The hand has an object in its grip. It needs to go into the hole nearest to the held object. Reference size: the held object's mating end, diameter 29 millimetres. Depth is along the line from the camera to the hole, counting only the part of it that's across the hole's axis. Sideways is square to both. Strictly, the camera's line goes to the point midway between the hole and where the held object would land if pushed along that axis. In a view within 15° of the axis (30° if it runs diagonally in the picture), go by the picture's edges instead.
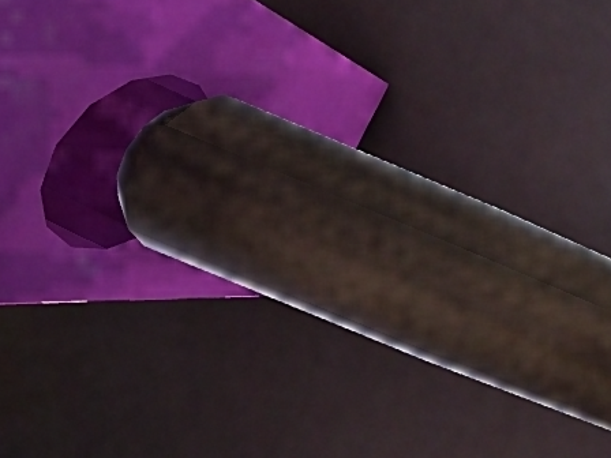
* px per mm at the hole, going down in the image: 6.2
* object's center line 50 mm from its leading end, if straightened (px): (411, 272)
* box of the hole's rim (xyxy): [41, 74, 215, 248]
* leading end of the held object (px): (165, 158)
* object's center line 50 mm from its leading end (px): (423, 265)
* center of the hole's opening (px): (138, 162)
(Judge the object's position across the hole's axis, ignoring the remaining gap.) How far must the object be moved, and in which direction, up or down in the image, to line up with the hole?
2.5 mm down
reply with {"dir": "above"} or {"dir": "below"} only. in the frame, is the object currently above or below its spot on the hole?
{"dir": "above"}
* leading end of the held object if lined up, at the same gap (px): (151, 168)
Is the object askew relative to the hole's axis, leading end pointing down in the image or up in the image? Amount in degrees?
down, 2.2°
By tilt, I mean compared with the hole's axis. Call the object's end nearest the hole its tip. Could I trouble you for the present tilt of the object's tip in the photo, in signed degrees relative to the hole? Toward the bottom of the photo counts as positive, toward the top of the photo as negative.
+2.2°
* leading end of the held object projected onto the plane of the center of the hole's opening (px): (153, 152)
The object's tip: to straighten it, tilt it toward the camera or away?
Away, by 4.7°.
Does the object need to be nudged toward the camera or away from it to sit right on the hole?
Toward it
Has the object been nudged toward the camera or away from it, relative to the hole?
Away from it
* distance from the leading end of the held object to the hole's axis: 2.9 mm
